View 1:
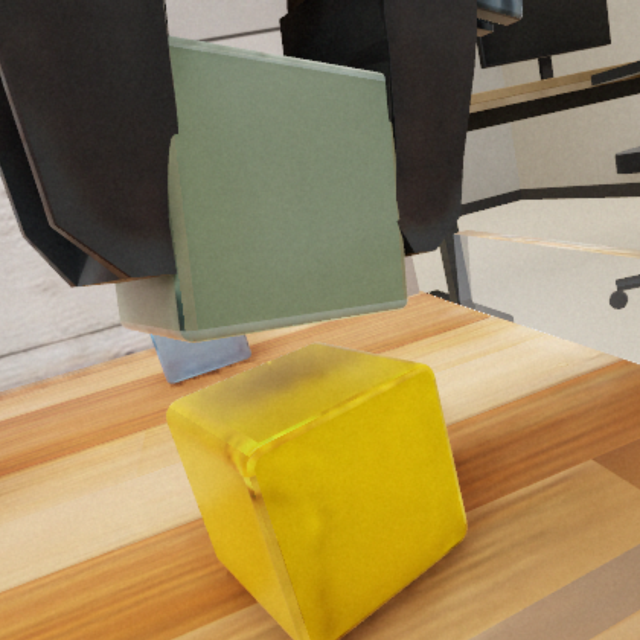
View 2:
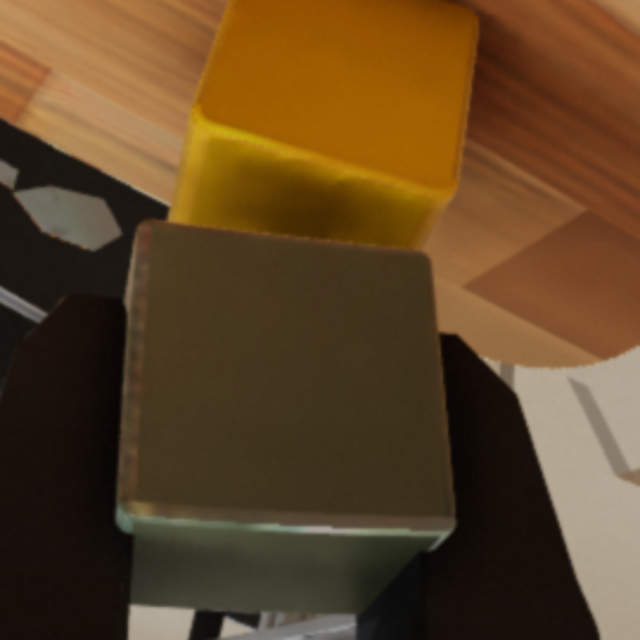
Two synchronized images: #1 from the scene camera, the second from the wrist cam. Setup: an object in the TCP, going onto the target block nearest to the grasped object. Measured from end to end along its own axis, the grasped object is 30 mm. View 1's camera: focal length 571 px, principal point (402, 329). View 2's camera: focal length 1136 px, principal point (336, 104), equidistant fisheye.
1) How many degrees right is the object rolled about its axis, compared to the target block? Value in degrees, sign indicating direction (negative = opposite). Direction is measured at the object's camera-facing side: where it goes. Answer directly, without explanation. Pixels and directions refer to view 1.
0.1

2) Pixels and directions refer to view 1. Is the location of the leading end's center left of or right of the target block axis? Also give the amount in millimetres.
left, 1.6 mm

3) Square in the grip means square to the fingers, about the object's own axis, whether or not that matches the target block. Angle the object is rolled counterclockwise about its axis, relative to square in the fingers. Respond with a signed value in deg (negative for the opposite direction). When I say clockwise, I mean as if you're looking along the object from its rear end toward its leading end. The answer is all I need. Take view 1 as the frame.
-0.9

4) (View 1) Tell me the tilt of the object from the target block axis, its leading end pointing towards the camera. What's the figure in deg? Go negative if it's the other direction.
6.8

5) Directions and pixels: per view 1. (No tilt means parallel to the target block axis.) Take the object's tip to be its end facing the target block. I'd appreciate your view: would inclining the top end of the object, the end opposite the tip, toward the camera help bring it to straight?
Yes

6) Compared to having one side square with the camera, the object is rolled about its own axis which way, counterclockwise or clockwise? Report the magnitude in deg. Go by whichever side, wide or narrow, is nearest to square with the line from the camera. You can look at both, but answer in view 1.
counterclockwise, 24.0 deg

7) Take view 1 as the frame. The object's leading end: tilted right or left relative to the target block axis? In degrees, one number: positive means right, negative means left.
-10.5
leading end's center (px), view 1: (260, 321)
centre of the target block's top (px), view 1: (291, 382)
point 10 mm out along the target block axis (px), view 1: (271, 315)
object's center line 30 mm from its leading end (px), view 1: (236, 92)
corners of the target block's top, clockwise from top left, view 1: (161, 403), (320, 337), (432, 359), (243, 455)
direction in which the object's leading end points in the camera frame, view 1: [0.07, 0.99, 0.12]
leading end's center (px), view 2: (261, 304)
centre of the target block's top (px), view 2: (293, 236)
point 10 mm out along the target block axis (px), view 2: (274, 312)
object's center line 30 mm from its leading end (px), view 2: (264, 573)
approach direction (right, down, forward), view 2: [0.17, -0.74, 0.65]
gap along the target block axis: 9.7 mm
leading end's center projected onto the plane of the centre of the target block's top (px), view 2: (279, 231)
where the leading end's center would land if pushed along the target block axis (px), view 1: (280, 386)
